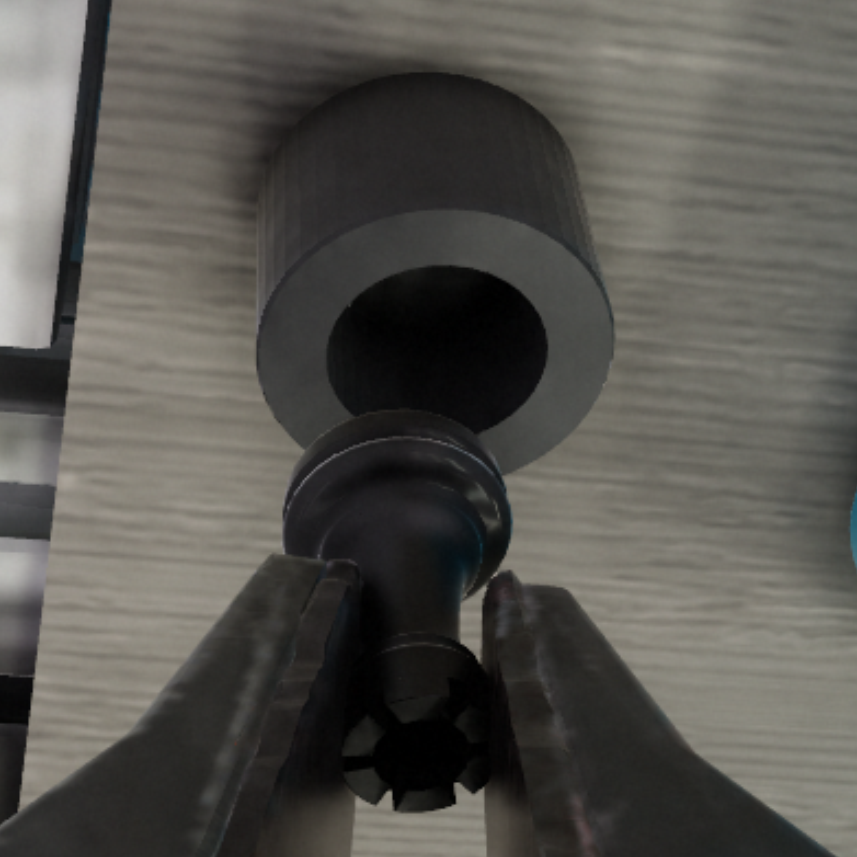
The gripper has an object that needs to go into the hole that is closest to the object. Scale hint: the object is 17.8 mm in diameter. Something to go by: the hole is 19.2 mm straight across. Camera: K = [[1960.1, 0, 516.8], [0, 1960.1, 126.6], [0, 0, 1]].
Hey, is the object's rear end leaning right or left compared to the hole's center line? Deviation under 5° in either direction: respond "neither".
neither
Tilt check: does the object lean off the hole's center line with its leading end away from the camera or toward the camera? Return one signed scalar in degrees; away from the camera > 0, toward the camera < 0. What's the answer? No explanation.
2
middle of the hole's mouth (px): [437, 356]
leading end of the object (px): [393, 492]
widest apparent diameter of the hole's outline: 223 px
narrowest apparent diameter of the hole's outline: 175 px
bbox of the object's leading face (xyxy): [283, 404, 502, 575]
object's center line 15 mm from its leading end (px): [407, 627]
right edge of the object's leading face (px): [502, 479]
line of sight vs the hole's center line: 38°
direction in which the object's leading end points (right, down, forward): [-0.12, -0.49, 0.86]
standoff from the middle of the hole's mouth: 17 mm
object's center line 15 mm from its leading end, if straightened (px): [404, 632]
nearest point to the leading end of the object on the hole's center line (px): [452, 485]
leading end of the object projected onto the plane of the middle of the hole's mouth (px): [383, 362]
